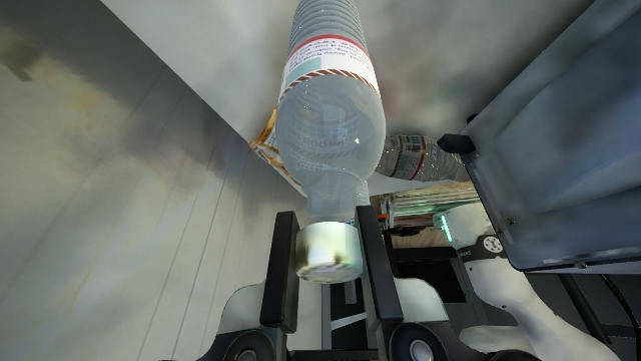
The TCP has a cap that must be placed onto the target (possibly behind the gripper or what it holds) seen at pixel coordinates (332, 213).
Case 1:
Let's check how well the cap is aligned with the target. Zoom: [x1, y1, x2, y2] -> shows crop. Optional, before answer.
[270, 190, 380, 300]
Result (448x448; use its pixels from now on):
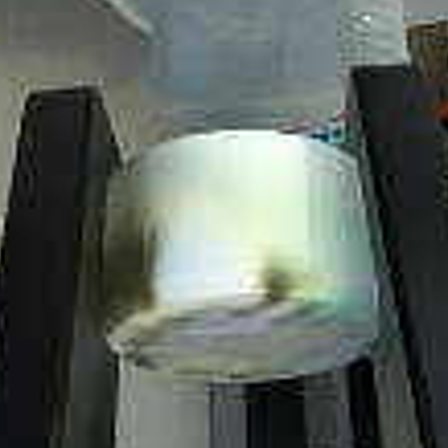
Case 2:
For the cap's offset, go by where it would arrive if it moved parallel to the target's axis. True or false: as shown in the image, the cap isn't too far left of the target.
False
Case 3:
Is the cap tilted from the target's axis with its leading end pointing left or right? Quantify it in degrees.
Left, 1.3°
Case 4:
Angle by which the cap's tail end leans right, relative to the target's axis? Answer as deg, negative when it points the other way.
1.3
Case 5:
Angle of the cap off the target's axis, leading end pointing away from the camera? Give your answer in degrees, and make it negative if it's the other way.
11.8
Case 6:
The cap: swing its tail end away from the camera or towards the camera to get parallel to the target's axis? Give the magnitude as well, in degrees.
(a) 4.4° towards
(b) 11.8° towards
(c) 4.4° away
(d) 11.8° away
d
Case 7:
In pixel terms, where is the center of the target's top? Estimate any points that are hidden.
[255, 97]
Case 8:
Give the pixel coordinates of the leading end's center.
[237, 198]
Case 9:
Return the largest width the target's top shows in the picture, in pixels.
217 px
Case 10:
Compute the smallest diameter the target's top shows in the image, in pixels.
79 px
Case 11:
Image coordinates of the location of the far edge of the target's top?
[255, 132]
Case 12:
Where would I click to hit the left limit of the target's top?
[147, 99]
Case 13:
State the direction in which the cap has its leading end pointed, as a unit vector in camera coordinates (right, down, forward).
[-0.01, -0.73, 0.68]
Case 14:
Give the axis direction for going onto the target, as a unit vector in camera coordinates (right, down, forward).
[0.00, -0.86, 0.51]
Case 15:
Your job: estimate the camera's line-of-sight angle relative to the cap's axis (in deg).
64.0°
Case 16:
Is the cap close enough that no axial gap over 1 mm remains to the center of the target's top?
No
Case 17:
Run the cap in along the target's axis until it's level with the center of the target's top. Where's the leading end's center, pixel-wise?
[235, 92]
